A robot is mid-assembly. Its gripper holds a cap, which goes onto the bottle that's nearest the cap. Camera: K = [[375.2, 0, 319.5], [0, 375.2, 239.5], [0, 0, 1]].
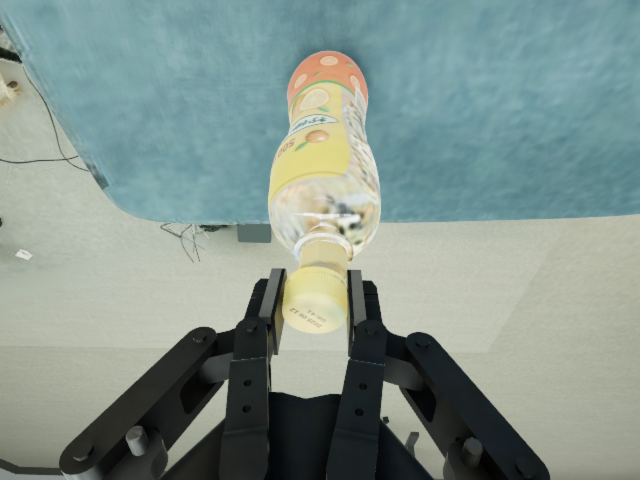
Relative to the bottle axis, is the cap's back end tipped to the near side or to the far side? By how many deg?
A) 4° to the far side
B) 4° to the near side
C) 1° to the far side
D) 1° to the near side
B
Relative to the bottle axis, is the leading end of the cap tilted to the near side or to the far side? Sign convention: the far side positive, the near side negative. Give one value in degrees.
4
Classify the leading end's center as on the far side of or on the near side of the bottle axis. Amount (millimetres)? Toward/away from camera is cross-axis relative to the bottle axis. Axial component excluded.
0 mm
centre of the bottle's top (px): (322, 275)
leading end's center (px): (316, 288)
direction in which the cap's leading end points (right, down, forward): [0.04, -0.67, 0.74]
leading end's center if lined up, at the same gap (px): (322, 287)
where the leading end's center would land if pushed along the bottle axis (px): (316, 275)
